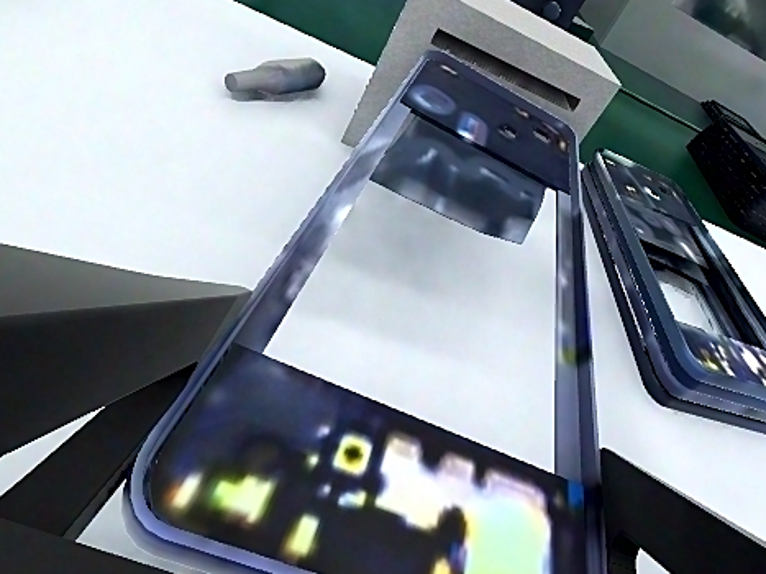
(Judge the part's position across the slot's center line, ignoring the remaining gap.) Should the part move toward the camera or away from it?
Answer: toward
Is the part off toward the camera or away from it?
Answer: away
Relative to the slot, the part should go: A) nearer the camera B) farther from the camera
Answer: A
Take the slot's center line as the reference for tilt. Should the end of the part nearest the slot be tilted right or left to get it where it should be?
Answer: left
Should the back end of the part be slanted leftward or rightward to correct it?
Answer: It should be slanted rightward.
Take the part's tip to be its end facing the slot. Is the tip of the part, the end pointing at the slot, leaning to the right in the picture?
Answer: Yes
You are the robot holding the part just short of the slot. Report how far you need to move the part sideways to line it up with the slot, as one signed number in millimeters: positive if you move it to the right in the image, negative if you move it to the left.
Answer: +4.6 mm
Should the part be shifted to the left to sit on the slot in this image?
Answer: No
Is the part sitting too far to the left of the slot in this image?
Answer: Yes
